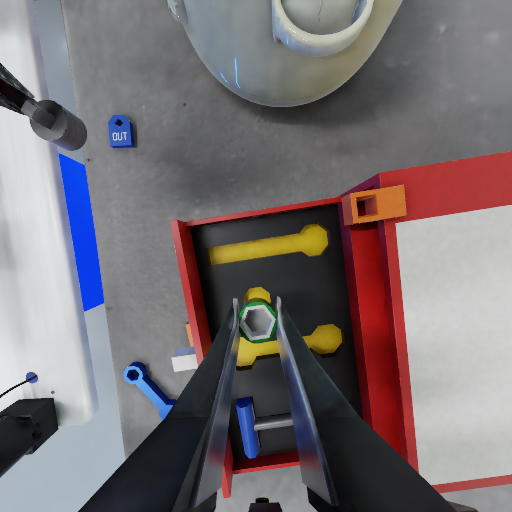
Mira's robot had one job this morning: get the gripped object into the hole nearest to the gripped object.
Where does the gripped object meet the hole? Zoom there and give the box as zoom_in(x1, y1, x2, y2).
zoom_in(200, 260, 310, 370)
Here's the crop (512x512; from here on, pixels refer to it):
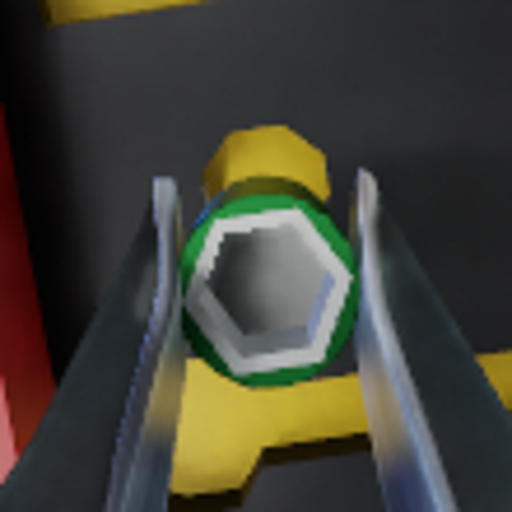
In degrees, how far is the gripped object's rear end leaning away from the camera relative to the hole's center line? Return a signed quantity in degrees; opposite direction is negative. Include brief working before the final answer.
If it were straight, the gripped object would be seen about 23° from end-on
It's seen about 10° from end-on
Its rear end leans 23 - 10 = 13° toward the camera, so its leading end points away from the camera
=> -13
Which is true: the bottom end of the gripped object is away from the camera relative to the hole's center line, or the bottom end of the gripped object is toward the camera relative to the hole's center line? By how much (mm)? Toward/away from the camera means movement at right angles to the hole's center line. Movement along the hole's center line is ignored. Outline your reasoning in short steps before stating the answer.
Leading end at (266,251), hole at (266,189)
Gap along the axis ≈ 37.6 mm
Pushed straight in, it lands at (265,170)
Its miss has a component of 18.7 px toward the camera
Scale that way ≈ 5.03 px/mm
Offset = 18.7 / 5.03 = 3.7 mm
=> 3.7 mm toward
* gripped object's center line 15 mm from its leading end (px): (266,273)
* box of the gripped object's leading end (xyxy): [191, 174, 341, 329]
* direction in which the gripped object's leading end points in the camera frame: [0.00, 0.14, 0.99]
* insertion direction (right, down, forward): [0.00, -0.08, 1.00]
